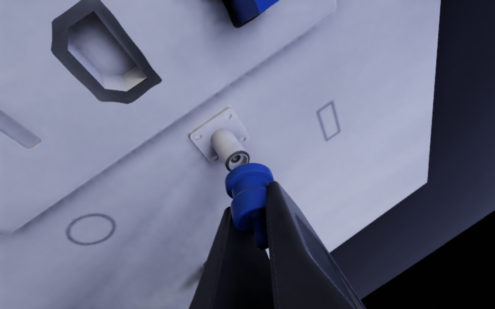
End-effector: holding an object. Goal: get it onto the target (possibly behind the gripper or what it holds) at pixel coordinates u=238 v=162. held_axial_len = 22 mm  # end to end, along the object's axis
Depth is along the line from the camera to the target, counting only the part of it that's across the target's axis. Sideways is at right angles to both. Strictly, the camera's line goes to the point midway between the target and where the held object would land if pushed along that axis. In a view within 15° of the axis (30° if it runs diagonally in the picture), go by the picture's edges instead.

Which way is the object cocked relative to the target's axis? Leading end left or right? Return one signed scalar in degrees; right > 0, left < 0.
16
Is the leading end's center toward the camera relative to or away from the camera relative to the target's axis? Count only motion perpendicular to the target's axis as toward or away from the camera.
Toward
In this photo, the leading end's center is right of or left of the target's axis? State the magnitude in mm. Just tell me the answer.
Left, 0.3 mm
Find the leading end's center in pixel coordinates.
(248, 178)
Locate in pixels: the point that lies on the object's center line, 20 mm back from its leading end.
(262, 240)
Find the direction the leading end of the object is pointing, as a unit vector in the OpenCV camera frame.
[-0.17, -0.68, 0.71]
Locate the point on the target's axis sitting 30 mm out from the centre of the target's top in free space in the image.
(287, 232)
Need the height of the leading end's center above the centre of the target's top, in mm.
10.1 mm
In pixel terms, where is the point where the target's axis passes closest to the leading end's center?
(252, 182)
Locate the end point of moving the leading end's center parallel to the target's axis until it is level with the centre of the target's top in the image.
(234, 159)
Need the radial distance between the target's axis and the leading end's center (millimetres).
2.2 mm
